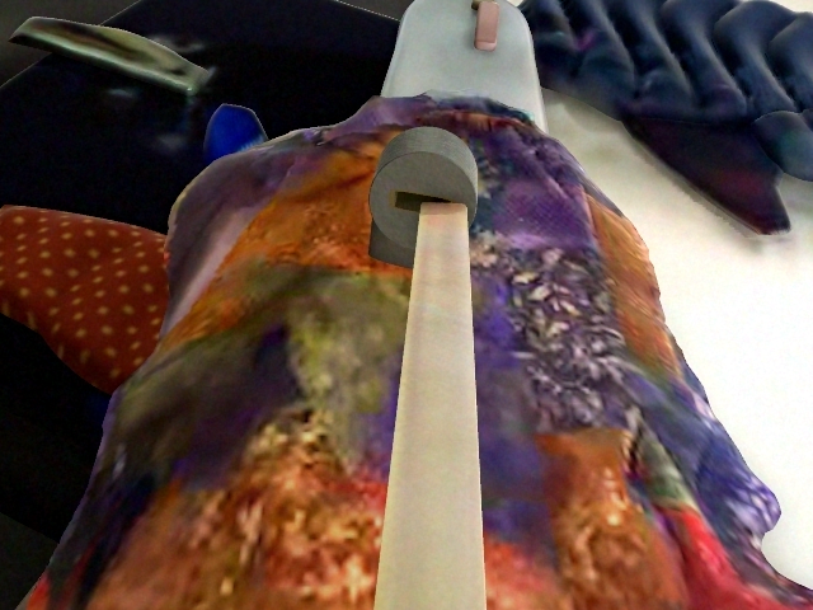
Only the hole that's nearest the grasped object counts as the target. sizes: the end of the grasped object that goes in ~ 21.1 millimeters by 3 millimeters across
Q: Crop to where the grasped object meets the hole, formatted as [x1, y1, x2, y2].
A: [350, 150, 530, 330]
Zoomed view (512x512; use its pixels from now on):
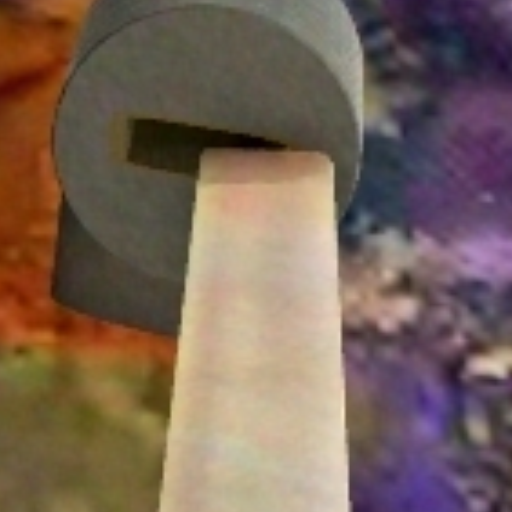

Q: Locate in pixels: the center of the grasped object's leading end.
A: (267, 156)

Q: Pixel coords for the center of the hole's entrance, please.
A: (205, 152)

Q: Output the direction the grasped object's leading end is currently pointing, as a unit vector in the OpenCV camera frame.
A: [0.06, -0.46, 0.88]

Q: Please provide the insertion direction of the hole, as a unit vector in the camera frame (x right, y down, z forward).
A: [0.09, -0.55, 0.83]

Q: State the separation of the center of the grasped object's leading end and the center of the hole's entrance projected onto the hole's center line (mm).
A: 1.1

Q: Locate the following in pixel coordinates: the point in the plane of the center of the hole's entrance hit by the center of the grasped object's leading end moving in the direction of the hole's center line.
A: (267, 153)

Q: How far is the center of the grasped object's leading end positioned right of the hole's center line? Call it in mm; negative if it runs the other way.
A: 10.0

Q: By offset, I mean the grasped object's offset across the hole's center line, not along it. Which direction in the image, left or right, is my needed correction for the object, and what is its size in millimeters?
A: Left, 10.0 mm

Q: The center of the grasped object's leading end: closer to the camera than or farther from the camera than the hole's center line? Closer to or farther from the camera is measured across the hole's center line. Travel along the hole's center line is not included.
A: closer

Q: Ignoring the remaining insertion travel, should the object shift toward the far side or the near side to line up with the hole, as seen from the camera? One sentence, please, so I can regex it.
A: It should shift toward the far side.

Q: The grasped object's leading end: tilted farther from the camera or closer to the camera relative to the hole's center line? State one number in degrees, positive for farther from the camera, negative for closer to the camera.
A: 6

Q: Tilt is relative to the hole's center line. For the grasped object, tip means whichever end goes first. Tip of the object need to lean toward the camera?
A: Yes

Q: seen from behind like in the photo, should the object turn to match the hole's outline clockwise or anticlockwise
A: clockwise

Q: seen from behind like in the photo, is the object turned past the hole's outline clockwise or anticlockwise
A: anticlockwise
